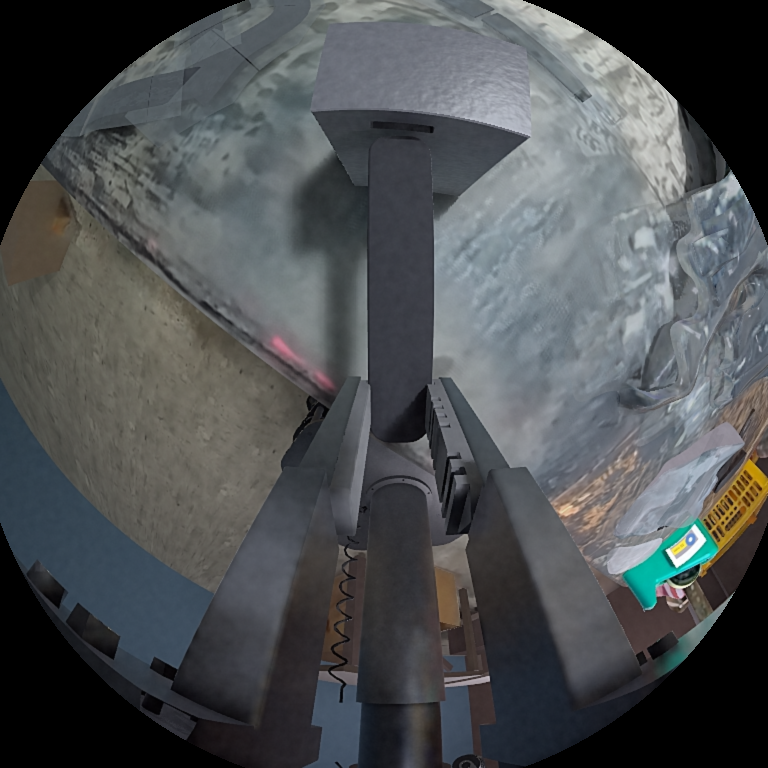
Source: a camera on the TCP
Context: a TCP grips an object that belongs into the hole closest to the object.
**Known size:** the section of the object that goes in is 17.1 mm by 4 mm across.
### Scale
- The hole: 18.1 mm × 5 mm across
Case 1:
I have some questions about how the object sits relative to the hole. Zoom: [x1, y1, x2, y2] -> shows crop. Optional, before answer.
[240, 40, 520, 320]
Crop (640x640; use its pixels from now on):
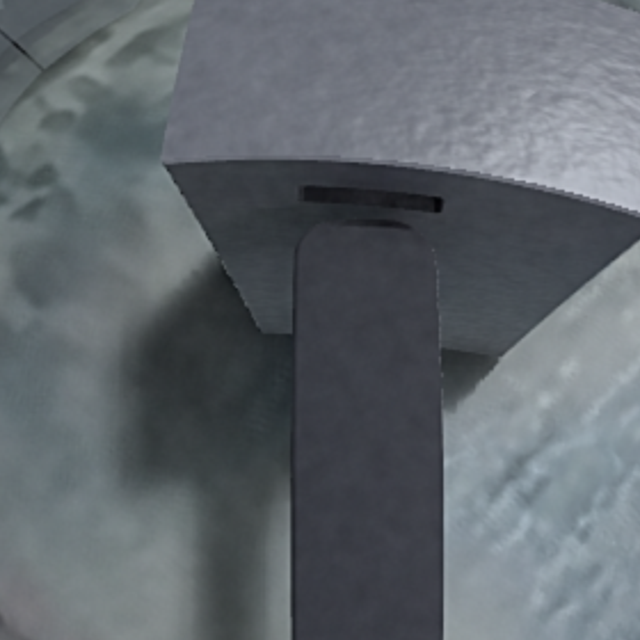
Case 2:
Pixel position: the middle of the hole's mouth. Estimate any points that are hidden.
x=369, y=197
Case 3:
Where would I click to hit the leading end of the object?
x=364, y=225
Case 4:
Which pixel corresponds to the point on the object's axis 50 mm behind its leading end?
x=365, y=603
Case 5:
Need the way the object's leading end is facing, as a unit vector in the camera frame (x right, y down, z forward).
[0.00, -0.97, -0.25]
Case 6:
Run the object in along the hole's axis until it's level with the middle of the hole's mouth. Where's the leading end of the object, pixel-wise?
x=366, y=203
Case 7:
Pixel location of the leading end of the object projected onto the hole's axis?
x=367, y=219
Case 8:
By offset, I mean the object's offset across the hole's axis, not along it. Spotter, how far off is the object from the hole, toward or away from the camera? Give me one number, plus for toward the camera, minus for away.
-2 mm
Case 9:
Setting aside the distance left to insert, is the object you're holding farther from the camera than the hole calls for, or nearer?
Farther
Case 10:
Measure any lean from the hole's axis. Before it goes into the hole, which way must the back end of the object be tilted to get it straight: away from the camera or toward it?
The back end must be tilted 11° away from the camera.
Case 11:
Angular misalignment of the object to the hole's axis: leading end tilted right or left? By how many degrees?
Left, 5°
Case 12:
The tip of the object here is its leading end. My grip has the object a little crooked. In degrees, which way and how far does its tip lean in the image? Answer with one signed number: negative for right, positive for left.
5°
